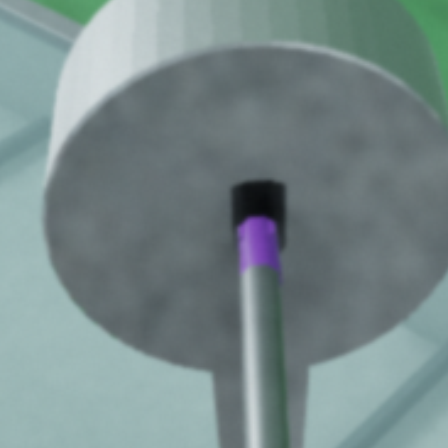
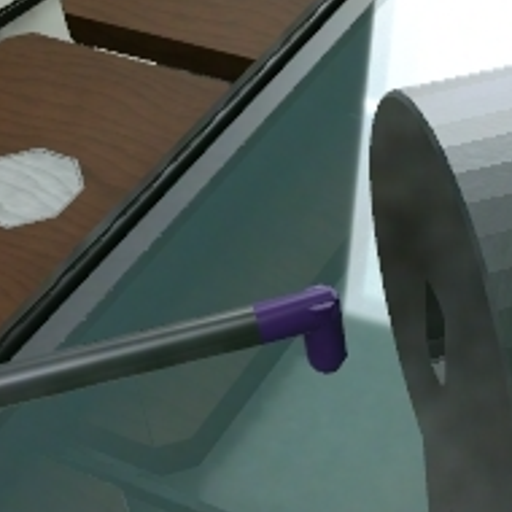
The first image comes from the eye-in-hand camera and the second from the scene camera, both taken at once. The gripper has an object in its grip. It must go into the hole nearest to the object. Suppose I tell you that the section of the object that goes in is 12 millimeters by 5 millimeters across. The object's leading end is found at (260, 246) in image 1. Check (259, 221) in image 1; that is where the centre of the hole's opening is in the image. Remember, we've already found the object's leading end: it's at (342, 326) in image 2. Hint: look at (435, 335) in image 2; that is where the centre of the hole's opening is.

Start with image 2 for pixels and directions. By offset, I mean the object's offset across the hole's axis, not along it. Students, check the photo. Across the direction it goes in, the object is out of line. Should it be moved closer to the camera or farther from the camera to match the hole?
Farther

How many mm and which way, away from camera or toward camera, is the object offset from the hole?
4 mm toward the camera.

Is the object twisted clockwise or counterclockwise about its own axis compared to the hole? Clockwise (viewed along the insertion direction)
Counterclockwise

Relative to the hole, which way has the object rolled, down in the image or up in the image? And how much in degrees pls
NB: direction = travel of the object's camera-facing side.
Up, 5°

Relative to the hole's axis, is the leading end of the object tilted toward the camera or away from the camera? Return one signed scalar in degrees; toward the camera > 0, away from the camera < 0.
+1

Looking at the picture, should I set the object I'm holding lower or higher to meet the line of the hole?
lower
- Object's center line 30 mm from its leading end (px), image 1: (267, 409)
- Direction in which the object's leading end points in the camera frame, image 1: [-0.11, -0.49, 0.86]
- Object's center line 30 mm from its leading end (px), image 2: (107, 383)
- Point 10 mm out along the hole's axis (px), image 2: (361, 353)
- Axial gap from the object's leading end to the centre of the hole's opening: 12 mm
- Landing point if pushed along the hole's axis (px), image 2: (434, 304)
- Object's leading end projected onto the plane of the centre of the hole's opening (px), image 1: (257, 192)
